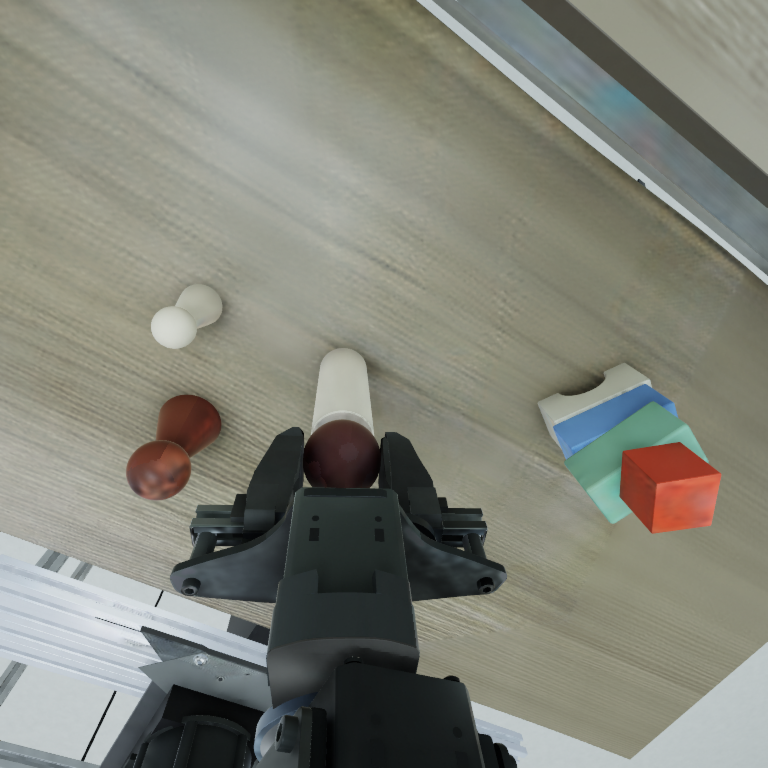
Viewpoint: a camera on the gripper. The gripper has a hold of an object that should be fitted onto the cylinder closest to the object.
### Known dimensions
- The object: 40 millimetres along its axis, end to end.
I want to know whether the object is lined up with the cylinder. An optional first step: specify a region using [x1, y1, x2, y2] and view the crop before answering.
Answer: [230, 390, 390, 550]
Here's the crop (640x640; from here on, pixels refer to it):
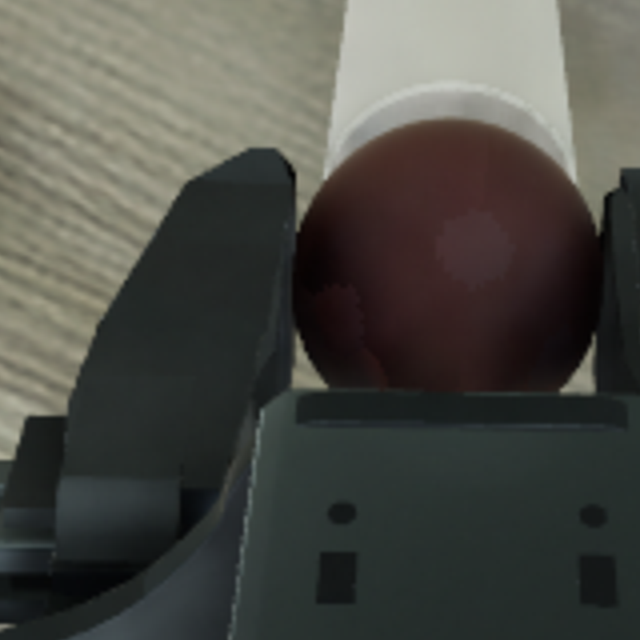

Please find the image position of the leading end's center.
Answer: [449, 233]

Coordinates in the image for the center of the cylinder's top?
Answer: [450, 203]

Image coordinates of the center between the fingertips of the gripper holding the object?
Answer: [448, 248]

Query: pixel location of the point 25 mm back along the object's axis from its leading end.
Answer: [447, 361]

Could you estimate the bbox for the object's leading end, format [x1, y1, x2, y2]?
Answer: [313, 111, 583, 349]

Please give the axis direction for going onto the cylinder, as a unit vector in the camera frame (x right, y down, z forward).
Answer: [-0.07, -0.38, 0.92]

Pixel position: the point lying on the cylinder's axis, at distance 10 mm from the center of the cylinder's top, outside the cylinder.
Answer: [449, 248]

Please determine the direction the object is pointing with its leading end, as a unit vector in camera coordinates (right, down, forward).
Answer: [-0.07, -0.37, 0.93]

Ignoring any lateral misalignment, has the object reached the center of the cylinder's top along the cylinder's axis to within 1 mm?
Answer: no

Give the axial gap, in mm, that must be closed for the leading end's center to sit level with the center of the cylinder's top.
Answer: 12.5 mm

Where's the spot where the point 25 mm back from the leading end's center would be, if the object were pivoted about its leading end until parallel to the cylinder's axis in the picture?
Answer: [447, 365]

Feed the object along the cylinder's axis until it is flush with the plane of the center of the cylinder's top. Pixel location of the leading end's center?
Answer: [450, 178]

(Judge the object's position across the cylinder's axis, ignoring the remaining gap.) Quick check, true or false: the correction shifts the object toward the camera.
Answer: False

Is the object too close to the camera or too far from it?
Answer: Too close
